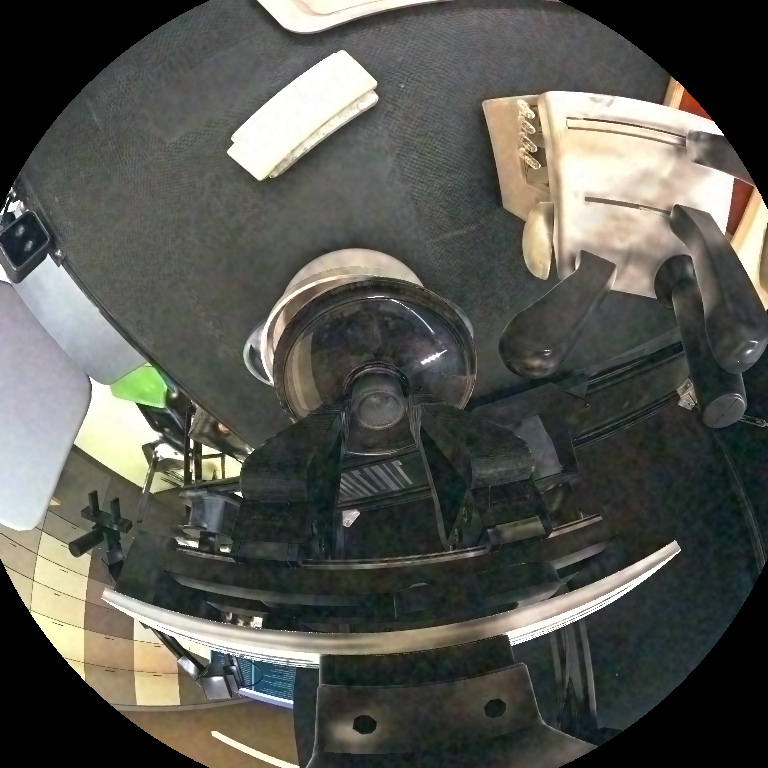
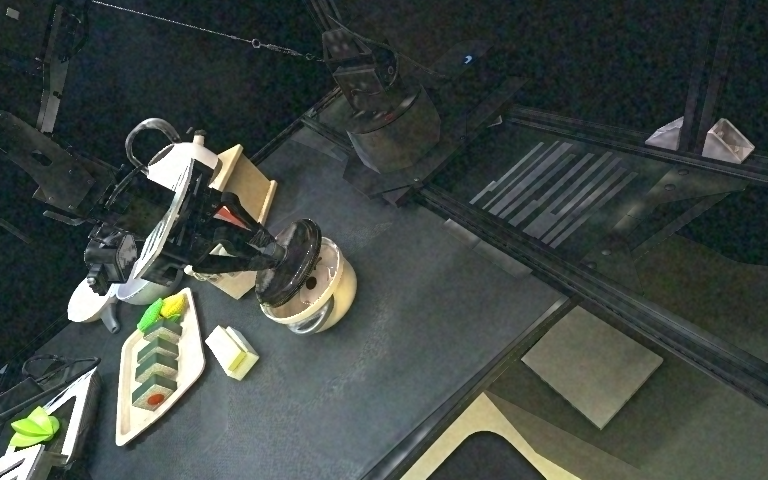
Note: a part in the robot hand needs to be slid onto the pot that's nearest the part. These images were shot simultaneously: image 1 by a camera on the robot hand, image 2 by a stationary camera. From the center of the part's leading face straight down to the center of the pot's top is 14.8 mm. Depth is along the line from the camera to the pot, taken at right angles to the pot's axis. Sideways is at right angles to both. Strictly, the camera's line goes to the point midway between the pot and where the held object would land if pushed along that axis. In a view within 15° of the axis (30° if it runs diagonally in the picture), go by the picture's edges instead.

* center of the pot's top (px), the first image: (356, 362)
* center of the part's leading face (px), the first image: (375, 377)
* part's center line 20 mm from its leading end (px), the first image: (378, 398)
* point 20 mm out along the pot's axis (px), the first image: (356, 387)
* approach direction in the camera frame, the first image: [-0.09, -0.74, 0.67]
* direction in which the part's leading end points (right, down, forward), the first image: [-0.08, -0.55, 0.83]
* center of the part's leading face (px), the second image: (289, 262)
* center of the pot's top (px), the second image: (298, 275)
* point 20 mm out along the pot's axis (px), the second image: (287, 266)
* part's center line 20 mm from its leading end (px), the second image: (275, 255)
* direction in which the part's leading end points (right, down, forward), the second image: [0.65, 0.46, 0.61]
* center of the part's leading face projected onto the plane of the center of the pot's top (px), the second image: (297, 268)
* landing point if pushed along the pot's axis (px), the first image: (374, 360)
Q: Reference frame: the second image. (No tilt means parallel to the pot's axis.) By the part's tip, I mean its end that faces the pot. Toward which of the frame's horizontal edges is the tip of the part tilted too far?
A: Toward the top edge
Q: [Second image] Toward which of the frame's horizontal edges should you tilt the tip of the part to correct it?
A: Toward the bottom edge
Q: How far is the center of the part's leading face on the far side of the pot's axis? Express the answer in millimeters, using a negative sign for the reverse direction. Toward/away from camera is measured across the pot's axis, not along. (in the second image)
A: 10
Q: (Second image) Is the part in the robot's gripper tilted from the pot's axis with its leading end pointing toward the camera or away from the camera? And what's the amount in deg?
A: toward, 7°
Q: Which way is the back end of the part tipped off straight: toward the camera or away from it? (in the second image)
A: The back end is tipped away from the camera.
